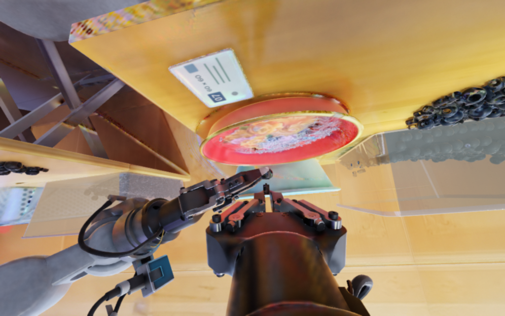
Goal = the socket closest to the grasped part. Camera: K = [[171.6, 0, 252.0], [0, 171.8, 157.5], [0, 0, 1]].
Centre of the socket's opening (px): [267, 179]
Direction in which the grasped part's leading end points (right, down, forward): [-0.03, -0.96, 0.28]
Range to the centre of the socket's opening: 24.0 cm
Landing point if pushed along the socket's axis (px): [265, 178]

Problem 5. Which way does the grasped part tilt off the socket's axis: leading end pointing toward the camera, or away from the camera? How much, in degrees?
Unclear from this view: probably between 22° toward and 18° away. I'd look again from closer, or from another side.

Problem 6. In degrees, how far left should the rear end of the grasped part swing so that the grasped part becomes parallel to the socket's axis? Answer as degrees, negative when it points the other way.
-3
